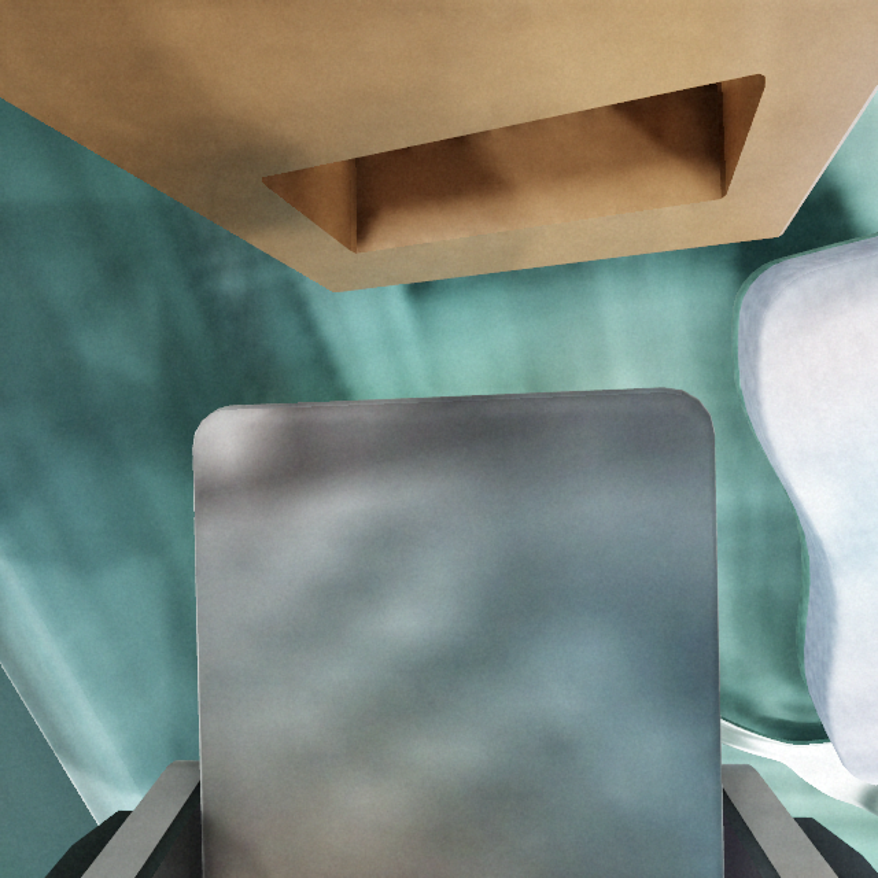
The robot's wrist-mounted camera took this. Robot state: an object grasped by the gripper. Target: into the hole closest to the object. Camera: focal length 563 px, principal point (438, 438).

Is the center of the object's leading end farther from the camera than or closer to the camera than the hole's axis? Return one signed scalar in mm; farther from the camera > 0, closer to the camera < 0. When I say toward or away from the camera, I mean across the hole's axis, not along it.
-5.2

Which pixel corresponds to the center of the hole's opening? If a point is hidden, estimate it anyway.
(501, 189)

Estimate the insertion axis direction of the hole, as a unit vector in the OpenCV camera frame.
[-0.01, -1.00, 0.05]

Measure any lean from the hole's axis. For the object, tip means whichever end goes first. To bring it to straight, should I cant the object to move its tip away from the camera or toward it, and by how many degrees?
Tip away from the camera, 3°

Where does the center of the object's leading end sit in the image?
(448, 403)

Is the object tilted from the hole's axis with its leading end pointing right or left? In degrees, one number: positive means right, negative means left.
0

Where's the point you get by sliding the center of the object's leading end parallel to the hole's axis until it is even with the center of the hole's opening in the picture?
(445, 169)

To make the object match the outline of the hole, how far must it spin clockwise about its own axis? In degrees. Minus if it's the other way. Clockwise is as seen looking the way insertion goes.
-2

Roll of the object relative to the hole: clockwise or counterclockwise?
clockwise

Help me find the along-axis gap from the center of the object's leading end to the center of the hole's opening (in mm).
27.4

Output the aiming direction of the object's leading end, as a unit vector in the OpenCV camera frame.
[-0.02, -1.00, 0.00]

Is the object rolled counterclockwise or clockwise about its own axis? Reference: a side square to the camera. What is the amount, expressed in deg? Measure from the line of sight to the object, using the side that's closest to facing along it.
15° counterclockwise
